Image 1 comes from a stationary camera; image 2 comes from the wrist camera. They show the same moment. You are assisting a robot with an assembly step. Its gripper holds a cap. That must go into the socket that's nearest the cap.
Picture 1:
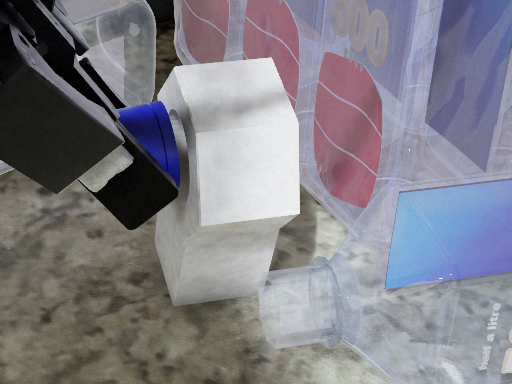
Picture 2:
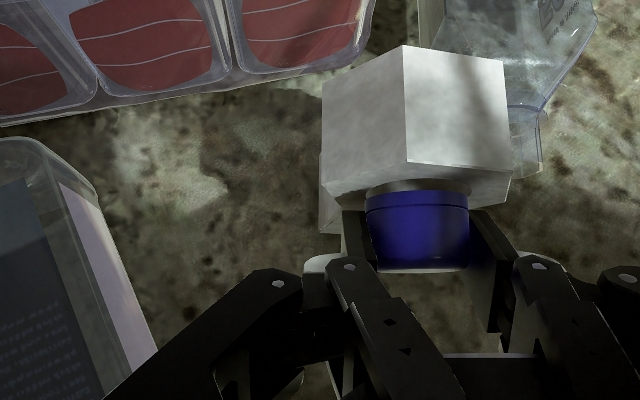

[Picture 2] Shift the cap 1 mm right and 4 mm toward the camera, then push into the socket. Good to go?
No. That move goes the wrong way. Tilt the cap's rear end 5 deg toward the camera, pivoting on its leading end. Move the cap 1 mm right and 4 mm away from the camera. Then push it straight in.
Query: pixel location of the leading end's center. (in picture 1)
(167, 145)
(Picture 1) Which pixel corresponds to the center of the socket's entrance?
(177, 157)
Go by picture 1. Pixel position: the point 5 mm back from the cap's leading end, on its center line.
(153, 148)
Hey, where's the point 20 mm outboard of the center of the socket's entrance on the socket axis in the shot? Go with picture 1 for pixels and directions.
(120, 163)
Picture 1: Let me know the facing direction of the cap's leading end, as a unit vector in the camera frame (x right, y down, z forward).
[0.95, -0.20, 0.24]
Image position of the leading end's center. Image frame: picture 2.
(415, 200)
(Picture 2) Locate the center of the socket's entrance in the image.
(417, 194)
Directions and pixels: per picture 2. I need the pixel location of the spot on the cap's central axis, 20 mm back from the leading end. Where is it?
(418, 264)
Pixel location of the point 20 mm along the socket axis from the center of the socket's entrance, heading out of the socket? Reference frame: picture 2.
(420, 256)
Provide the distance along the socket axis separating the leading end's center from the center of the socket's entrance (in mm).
3 mm
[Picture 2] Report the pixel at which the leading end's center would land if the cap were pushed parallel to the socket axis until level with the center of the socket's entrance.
(414, 191)
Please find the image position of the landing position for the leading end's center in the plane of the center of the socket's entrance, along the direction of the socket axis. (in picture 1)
(176, 144)
